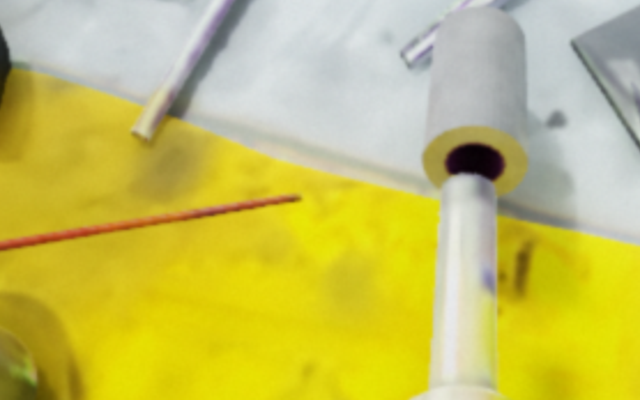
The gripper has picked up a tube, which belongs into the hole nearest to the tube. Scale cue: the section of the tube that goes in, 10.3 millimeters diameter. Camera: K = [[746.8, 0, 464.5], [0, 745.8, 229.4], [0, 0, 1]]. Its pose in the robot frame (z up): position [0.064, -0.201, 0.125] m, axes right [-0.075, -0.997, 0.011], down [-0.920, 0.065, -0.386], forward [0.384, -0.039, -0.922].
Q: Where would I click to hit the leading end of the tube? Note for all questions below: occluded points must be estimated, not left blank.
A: [468, 187]
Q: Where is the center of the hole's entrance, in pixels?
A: [475, 164]
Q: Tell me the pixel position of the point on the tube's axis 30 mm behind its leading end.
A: [464, 341]
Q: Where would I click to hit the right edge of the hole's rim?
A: [503, 165]
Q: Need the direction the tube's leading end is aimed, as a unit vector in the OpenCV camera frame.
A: [0.02, -0.86, 0.51]
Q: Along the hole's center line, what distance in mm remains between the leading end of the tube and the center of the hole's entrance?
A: 10.7 mm
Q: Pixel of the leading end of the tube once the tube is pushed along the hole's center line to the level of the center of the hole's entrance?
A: [470, 146]
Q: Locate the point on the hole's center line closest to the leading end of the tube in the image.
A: [473, 205]
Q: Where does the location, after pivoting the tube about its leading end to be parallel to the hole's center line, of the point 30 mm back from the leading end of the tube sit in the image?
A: [461, 326]
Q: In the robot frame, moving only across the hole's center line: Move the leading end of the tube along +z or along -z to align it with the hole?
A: -z
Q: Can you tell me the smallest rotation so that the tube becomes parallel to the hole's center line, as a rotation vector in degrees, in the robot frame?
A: [1, 9, -1]
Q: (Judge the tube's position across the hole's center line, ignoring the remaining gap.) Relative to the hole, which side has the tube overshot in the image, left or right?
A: Left
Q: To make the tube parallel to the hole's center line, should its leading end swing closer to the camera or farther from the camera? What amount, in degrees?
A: farther, 9°
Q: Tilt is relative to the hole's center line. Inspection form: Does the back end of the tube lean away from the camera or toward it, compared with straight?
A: The back end leans 9° away from the camera.
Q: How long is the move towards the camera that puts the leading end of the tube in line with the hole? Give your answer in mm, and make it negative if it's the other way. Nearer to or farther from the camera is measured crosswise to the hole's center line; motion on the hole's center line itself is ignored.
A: -5.0
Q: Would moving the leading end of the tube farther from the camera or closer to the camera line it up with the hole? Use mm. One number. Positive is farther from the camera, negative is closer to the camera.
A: 5.0
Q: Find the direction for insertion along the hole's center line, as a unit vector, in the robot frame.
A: [0.95, -0.11, -0.30]
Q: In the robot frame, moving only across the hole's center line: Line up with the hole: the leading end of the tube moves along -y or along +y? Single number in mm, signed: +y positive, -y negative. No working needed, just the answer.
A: -0.9
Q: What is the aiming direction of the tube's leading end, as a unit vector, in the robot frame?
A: [0.99, -0.10, -0.13]
